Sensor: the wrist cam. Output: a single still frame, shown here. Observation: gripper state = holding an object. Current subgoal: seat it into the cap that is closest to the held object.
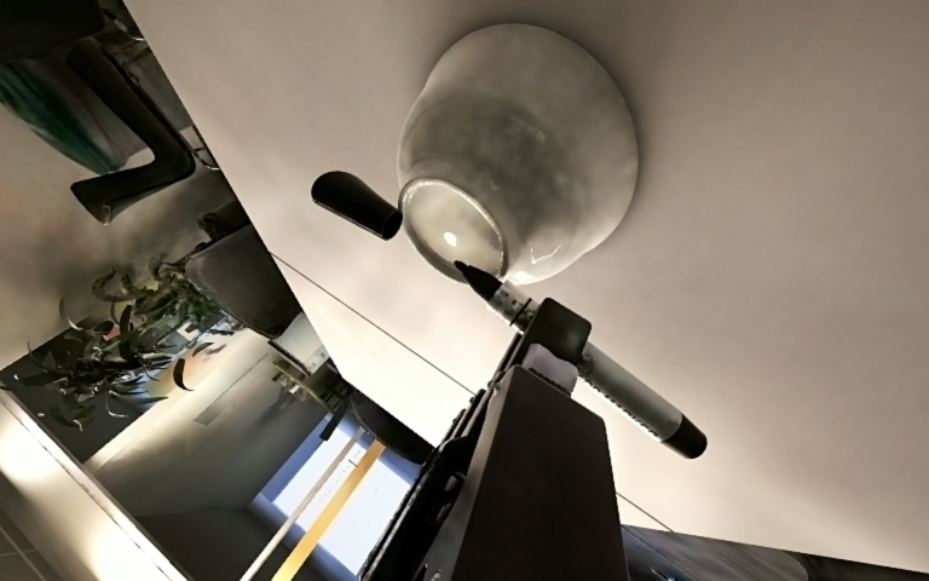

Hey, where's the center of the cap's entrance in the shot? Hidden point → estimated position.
[392, 225]
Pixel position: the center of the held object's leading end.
[454, 261]
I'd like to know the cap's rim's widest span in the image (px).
29 px
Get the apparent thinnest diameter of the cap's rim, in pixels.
14 px
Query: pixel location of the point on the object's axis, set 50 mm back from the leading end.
[545, 331]
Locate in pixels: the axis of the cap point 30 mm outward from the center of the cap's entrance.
[446, 256]
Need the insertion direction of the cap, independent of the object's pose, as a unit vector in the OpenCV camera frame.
[-0.85, -0.50, 0.20]
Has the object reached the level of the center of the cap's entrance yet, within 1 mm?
no
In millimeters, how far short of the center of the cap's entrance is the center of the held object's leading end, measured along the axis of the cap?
33 mm
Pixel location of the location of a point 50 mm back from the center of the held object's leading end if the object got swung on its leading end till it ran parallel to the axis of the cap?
[554, 318]
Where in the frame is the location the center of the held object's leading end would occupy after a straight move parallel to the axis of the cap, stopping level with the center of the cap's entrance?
[395, 227]
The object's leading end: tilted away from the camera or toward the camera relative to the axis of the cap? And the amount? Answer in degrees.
toward, 2°
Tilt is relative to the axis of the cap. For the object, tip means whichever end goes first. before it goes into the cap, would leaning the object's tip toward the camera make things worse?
yes
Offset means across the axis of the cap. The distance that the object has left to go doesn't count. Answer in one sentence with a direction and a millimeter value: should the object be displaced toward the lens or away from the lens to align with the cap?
It should be displaced 3 mm toward the lens.
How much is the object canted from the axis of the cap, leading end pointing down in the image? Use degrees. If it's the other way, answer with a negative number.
-8
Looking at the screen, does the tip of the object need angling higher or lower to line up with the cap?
Lower
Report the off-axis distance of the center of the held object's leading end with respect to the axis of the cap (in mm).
3 mm
